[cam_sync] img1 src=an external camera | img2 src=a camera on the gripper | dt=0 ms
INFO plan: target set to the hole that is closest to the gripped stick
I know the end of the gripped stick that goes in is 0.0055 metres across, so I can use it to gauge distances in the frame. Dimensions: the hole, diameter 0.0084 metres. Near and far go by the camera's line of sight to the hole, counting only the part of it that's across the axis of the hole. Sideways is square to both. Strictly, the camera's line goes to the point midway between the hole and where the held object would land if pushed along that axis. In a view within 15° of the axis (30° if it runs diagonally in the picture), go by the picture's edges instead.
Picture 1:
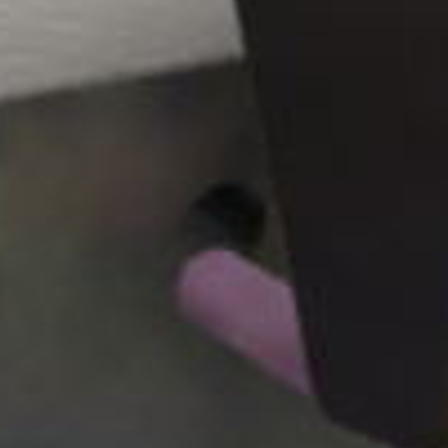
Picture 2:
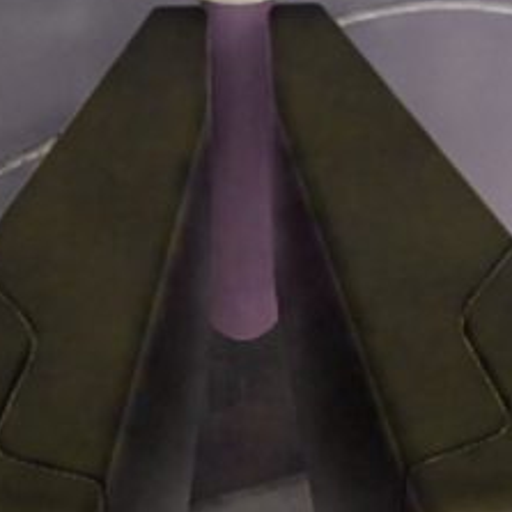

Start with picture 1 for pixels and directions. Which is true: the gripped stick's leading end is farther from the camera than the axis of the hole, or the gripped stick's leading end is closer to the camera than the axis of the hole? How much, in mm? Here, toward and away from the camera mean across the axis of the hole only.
Closer, 3.1 mm
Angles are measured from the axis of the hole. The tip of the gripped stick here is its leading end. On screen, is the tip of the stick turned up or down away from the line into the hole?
down
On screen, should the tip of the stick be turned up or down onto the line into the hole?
up
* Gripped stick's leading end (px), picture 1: [201, 280]
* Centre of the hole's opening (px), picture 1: [220, 232]
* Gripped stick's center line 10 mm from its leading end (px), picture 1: [290, 334]
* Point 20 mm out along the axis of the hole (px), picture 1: [392, 370]
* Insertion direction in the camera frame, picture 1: [-0.48, -0.43, 0.76]
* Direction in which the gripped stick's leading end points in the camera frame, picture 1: [-0.51, -0.32, 0.80]
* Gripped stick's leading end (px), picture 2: [243, 324]
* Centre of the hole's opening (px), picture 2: [195, 387]
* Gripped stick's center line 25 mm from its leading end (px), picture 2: [238, 58]
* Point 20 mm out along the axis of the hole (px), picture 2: [183, 167]
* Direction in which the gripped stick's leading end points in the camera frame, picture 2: [-0.02, 0.86, 0.51]
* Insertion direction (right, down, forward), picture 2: [0.00, 0.91, 0.41]
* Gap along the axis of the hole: 4.4 mm
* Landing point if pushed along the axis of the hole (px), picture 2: [245, 369]
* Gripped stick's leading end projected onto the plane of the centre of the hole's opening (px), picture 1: [167, 251]
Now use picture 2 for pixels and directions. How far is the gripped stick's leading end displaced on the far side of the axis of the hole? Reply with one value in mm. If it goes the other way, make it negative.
2.2
